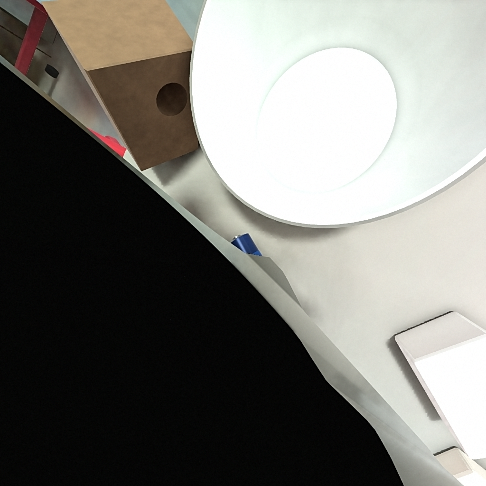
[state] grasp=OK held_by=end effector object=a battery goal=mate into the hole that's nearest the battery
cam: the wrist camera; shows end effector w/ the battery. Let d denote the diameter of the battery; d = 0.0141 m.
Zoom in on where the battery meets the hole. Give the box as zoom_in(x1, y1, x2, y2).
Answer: zoom_in(60, 0, 360, 300)
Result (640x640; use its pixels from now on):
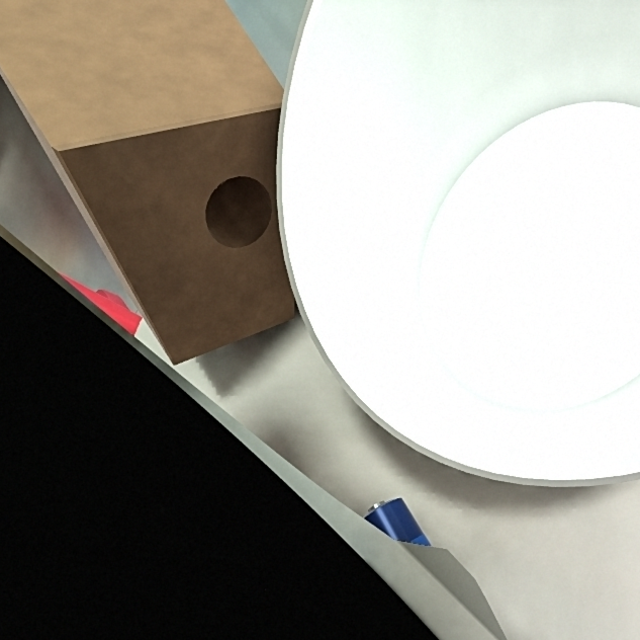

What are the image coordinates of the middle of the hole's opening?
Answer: (240, 214)

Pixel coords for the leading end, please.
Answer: (376, 505)

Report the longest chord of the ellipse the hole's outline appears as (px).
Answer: 73

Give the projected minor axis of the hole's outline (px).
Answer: 65

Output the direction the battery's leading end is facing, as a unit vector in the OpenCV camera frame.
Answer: [-0.52, -0.84, 0.12]

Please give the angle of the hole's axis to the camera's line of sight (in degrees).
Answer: 46

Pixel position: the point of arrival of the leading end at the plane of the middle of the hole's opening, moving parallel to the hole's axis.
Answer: (214, 256)

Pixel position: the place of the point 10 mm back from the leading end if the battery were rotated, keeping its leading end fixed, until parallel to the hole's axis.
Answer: (396, 536)

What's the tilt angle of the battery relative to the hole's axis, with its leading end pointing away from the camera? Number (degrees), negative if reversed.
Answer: 5

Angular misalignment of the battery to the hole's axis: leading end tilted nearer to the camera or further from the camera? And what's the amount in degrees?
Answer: 5° further

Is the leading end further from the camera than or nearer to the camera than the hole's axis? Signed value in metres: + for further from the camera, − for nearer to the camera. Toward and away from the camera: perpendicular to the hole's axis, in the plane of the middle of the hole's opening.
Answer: 0.0055

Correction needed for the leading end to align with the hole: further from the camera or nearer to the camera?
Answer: nearer
